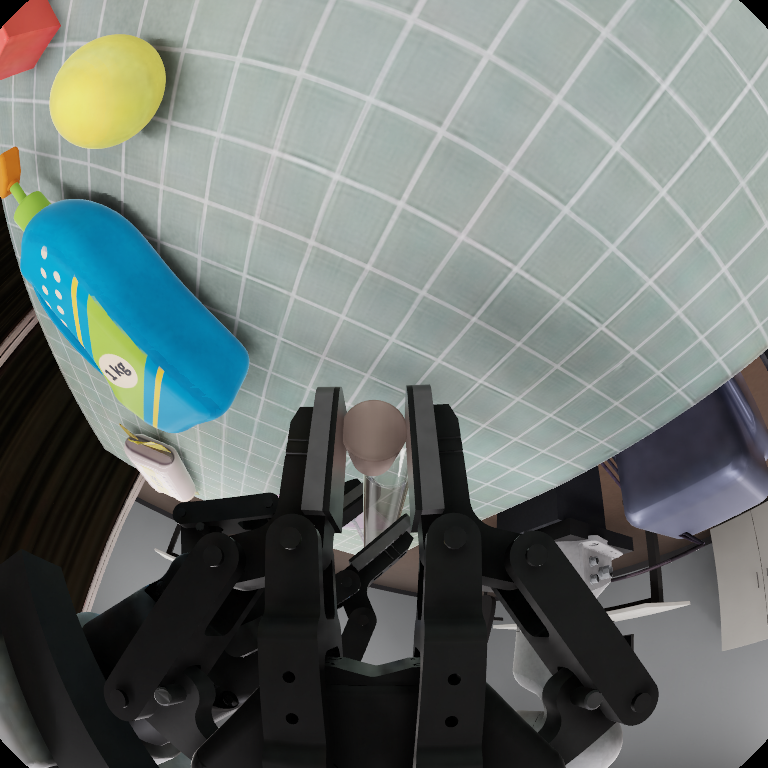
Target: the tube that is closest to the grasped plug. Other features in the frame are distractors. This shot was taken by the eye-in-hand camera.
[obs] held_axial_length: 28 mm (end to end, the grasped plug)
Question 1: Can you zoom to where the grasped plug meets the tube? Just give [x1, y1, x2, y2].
[320, 400, 440, 520]
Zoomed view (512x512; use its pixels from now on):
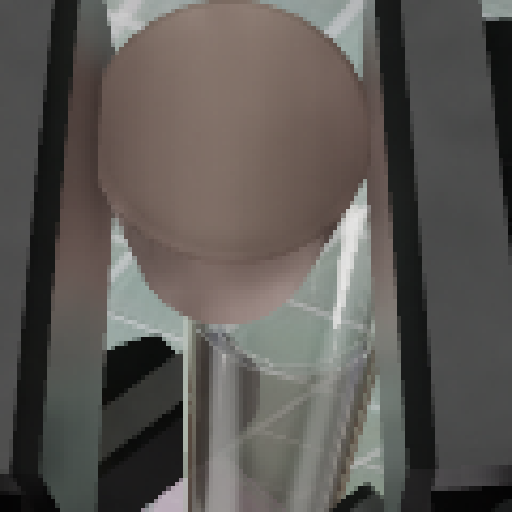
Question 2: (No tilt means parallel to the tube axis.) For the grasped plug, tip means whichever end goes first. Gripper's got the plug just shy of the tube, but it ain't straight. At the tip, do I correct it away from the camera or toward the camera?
Toward
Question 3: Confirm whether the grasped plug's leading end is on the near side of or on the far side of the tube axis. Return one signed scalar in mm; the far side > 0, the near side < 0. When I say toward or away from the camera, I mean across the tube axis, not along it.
0.4
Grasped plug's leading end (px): (224, 239)
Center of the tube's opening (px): (292, 273)
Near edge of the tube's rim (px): (286, 361)
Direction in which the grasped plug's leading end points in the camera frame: [-0.05, 0.47, 0.88]
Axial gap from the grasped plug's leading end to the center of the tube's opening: 4.5 mm
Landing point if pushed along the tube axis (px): (223, 263)
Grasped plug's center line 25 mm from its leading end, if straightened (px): (231, 74)
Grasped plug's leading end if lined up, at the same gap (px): (295, 249)
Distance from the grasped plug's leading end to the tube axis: 6.1 mm
